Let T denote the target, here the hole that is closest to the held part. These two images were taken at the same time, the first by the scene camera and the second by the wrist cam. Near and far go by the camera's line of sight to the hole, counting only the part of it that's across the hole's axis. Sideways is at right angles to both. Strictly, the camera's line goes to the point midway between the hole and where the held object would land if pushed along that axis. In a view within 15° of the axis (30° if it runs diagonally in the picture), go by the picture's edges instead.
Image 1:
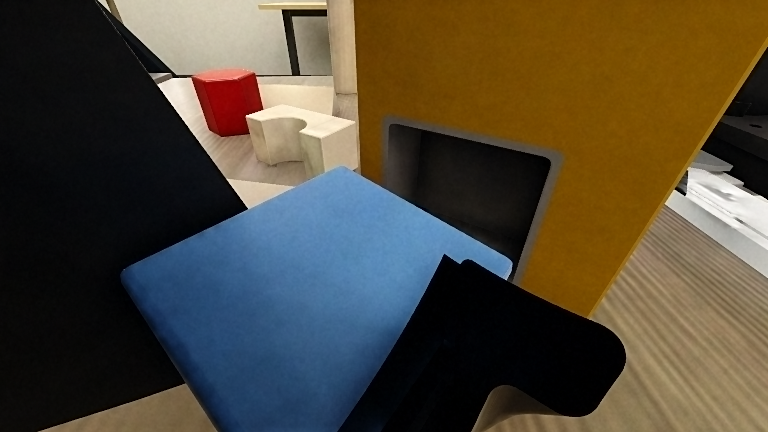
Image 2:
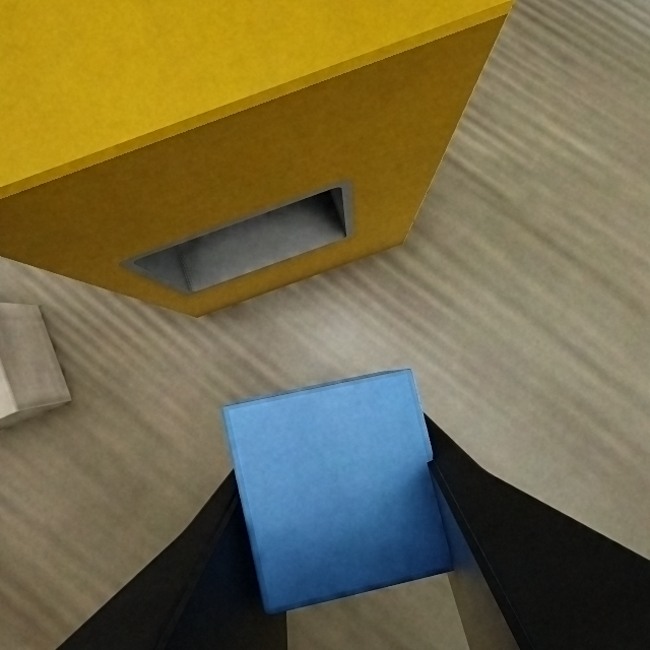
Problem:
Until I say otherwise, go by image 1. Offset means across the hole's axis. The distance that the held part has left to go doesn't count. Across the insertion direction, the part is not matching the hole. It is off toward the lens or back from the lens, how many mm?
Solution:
Toward the lens, 4 mm.
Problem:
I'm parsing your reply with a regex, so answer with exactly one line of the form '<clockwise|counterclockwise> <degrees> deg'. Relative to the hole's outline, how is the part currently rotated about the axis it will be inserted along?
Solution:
clockwise 5.8 deg
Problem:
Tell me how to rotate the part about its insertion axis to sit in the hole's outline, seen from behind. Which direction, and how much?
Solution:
Counterclockwise, 5.8 degrees
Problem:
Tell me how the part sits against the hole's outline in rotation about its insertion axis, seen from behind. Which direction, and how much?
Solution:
Clockwise, 5.8 degrees
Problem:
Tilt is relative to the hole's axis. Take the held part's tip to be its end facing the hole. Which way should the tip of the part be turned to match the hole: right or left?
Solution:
Left
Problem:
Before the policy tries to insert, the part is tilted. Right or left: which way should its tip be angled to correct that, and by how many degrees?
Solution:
Left, 7.7 degrees
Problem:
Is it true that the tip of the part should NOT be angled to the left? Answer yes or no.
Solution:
no
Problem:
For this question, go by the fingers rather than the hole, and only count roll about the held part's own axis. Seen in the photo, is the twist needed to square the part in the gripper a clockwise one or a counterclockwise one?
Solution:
It's a counterclockwise twist.
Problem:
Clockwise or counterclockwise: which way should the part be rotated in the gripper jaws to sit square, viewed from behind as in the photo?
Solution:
Counterclockwise
